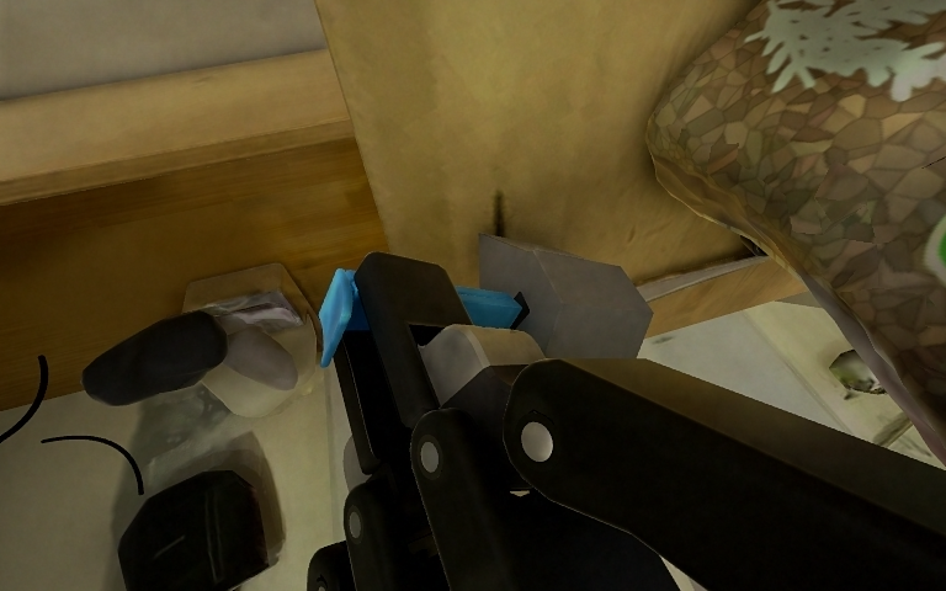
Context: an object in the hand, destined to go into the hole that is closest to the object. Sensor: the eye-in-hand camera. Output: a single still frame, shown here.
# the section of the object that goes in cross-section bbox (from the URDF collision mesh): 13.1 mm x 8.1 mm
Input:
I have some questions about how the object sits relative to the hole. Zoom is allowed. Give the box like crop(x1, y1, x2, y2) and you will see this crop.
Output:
crop(450, 240, 580, 370)
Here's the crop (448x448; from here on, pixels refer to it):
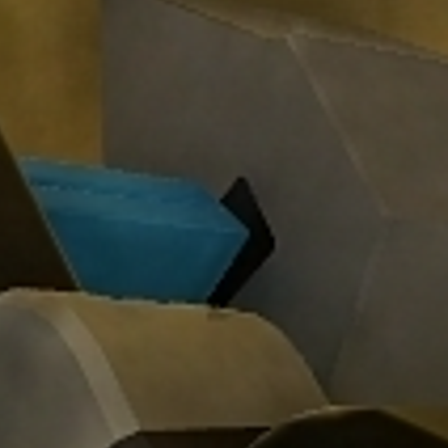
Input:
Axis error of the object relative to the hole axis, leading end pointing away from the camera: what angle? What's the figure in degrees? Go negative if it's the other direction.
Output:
13
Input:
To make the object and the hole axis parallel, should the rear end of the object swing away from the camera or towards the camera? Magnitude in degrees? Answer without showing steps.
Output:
away, 13°
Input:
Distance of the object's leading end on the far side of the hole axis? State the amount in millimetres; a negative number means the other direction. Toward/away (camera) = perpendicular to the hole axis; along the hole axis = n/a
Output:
0
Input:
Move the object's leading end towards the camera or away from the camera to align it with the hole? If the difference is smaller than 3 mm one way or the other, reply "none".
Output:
none
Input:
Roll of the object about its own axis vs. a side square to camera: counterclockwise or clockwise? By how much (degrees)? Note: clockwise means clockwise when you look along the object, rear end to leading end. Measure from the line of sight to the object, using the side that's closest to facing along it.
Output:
clockwise, 35°
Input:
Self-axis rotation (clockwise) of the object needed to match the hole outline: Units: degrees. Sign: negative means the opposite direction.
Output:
14
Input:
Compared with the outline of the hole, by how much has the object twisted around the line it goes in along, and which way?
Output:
Anticlockwise, 14°.
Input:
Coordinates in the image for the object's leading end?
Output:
[191, 263]
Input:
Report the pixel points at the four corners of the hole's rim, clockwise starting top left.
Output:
[242, 171], [277, 245], [199, 336], [170, 263]
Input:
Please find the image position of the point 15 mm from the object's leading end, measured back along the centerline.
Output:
[75, 253]
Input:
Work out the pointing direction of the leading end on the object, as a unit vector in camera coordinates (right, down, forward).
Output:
[0.71, 0.09, 0.70]
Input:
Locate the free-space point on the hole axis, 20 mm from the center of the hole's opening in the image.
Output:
[34, 240]
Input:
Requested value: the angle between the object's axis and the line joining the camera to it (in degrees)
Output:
40°
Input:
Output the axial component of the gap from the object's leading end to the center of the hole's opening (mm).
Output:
3 mm
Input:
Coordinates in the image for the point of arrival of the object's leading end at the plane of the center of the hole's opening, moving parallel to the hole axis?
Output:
[219, 265]
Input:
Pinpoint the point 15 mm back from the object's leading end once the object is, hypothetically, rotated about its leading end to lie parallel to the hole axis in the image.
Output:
[50, 252]
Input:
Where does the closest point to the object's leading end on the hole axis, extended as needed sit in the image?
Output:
[192, 252]
